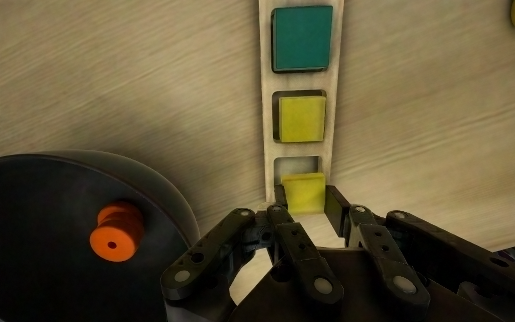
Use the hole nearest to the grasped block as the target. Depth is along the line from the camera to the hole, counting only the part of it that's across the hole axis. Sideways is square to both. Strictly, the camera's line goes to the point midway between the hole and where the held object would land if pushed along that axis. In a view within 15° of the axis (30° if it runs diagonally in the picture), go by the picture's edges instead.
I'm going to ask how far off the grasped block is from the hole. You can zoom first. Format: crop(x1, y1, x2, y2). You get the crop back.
crop(240, 120, 350, 230)
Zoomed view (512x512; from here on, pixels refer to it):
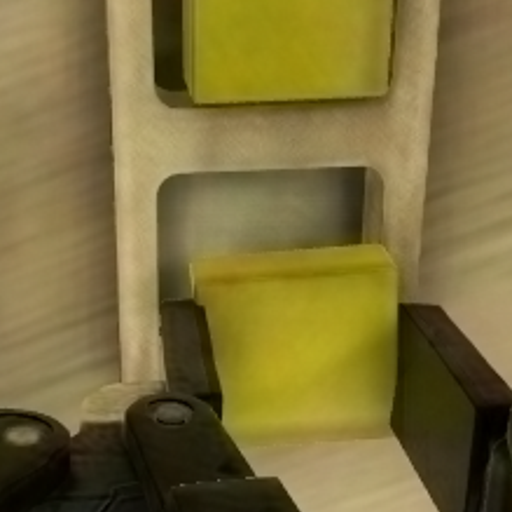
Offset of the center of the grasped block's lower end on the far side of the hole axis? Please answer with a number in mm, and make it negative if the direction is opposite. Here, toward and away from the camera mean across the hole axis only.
+8.4
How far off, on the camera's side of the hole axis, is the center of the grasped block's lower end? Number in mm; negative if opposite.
-8.4
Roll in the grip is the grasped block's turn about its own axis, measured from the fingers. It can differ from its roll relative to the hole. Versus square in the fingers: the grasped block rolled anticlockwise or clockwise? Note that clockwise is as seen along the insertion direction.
anticlockwise
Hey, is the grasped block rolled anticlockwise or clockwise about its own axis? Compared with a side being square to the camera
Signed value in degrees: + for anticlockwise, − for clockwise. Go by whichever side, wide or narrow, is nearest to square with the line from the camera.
-14
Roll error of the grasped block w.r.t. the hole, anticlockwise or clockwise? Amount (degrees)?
anticlockwise, 3 deg
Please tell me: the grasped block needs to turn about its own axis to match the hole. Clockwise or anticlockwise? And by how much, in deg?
clockwise, 3 deg
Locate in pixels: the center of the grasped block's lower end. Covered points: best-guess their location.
(288, 332)
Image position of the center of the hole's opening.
(268, 274)
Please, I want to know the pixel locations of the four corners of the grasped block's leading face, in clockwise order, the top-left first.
(189, 256), (382, 240), (382, 404), (200, 417)
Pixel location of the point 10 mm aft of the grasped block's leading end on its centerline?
(298, 361)
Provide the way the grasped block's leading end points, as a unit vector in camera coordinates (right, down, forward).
[0.03, -0.35, 0.94]
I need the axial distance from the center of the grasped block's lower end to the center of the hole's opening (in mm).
7.0 mm
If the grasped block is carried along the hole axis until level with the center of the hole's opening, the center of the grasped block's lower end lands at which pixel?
(280, 313)
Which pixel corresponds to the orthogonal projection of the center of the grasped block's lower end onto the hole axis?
(274, 291)
